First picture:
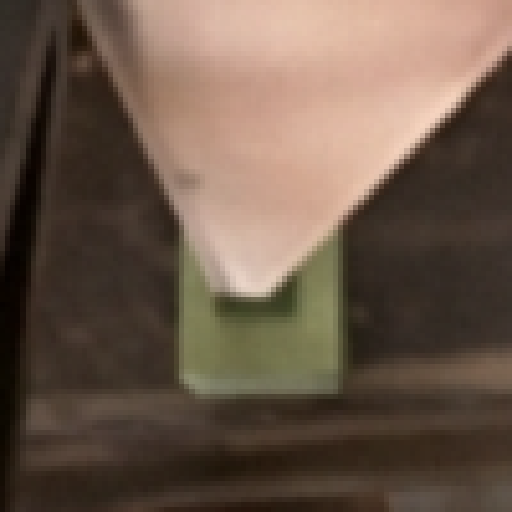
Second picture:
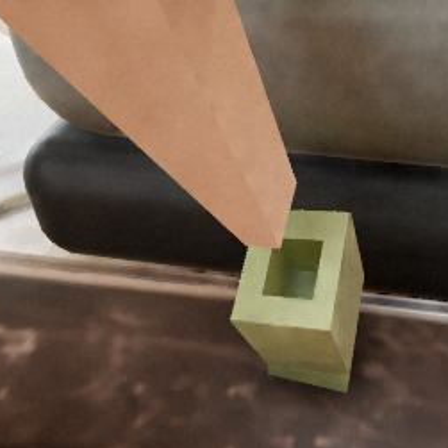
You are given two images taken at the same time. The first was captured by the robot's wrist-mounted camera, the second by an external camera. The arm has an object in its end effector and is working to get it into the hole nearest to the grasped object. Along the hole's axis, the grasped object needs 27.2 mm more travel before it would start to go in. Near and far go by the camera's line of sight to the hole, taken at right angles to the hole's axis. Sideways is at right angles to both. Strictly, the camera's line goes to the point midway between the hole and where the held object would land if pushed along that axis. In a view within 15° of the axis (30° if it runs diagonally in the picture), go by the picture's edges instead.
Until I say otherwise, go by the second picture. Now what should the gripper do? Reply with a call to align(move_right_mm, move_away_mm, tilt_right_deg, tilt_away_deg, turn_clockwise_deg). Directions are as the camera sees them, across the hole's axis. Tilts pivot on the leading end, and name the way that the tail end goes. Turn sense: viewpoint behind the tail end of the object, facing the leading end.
align(-0.8, 0.1, 6, 0, -3)
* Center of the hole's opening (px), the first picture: [254, 265]
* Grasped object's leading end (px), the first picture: [243, 240]
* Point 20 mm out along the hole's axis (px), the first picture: [249, 246]
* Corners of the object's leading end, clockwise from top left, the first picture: [219, 187], [272, 190], [268, 295], [213, 293]
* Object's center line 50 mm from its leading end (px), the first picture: [258, 158]
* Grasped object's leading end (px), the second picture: [271, 214]
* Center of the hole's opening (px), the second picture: [292, 267]
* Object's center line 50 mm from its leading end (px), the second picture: [160, 50]
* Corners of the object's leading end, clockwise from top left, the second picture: [263, 182], [297, 182], [281, 248], [245, 246]
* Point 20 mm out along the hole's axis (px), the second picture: [275, 230]
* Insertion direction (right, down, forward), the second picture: [0.24, 0.41, 0.88]
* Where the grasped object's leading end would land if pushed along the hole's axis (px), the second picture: [295, 266]
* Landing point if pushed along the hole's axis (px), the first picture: [250, 266]
